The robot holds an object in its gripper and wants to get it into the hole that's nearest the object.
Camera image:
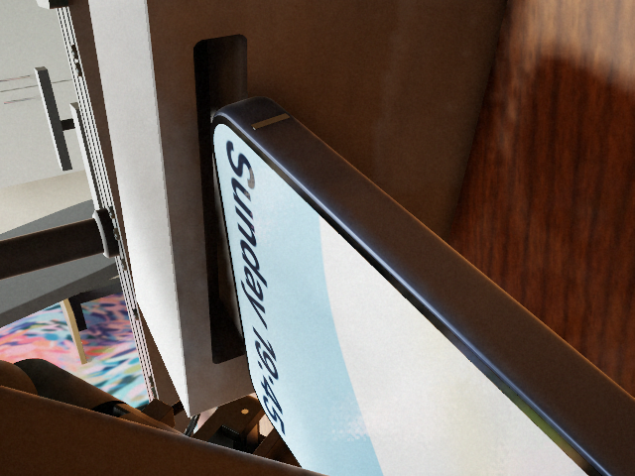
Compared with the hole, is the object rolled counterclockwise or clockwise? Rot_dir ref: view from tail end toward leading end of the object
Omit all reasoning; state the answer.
counterclockwise
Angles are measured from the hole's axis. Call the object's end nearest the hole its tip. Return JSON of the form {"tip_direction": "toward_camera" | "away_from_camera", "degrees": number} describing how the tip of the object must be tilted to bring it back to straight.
{"tip_direction": "toward_camera", "degrees": 2}
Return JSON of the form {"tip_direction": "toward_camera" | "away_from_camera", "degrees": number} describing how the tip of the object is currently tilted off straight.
{"tip_direction": "away_from_camera", "degrees": 2}
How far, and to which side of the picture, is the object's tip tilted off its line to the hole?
5° to the left
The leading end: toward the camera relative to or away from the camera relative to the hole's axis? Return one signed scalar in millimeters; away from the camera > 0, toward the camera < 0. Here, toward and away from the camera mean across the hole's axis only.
+6.0
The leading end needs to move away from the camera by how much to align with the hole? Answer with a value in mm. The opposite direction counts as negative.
-6.0
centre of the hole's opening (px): [226, 229]
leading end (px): [248, 262]
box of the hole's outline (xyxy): [192, 32, 249, 365]
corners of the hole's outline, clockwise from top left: [192, 41], [247, 32], [249, 352], [212, 365]
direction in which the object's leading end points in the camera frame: [-0.52, -0.53, 0.67]
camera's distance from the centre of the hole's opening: 13.0 cm
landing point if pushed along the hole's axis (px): [239, 247]
